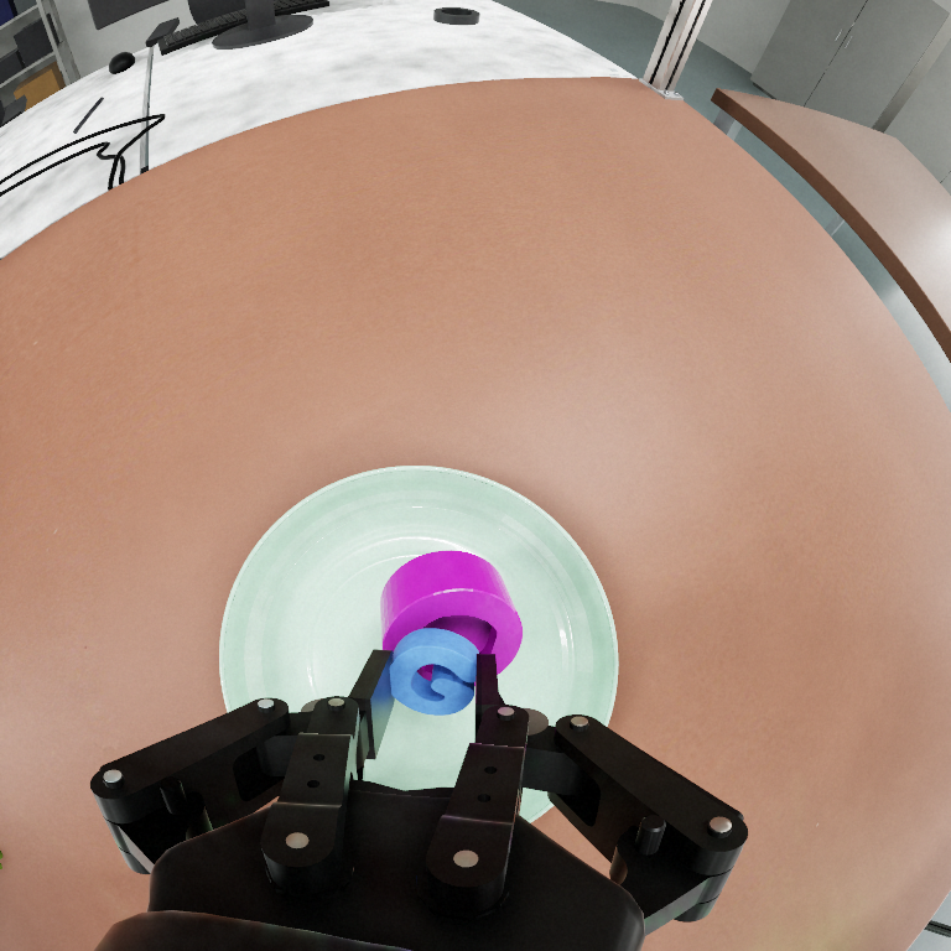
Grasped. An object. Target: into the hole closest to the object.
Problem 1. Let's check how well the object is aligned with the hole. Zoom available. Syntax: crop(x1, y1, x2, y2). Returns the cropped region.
crop(270, 510, 520, 760)
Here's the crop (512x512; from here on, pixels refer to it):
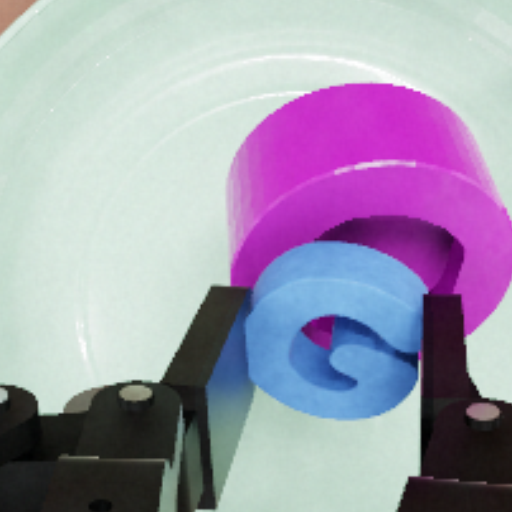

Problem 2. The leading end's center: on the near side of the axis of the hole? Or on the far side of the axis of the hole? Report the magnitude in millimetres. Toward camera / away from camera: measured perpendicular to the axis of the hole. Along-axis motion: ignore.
near side, 1 mm

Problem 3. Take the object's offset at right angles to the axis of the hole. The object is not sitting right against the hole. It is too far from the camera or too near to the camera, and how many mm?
Too near to the camera, by 1 mm.

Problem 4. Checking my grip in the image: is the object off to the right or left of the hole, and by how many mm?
Left, 8 mm

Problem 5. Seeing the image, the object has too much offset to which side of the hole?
The left

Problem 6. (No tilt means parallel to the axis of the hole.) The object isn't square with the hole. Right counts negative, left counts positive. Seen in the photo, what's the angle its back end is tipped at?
10°

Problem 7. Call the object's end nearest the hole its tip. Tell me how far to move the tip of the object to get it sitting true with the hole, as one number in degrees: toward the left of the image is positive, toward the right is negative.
10°

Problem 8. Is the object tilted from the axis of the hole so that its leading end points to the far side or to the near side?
far side

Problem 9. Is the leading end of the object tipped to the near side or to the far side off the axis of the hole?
far side
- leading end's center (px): (339, 310)
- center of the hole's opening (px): (377, 279)
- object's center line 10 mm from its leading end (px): (334, 344)
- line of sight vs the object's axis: 36°
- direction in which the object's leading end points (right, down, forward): [0.00, -0.22, 0.97]
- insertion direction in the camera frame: [-0.20, -0.38, 0.90]
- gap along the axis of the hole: 8 mm
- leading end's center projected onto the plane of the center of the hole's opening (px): (333, 282)
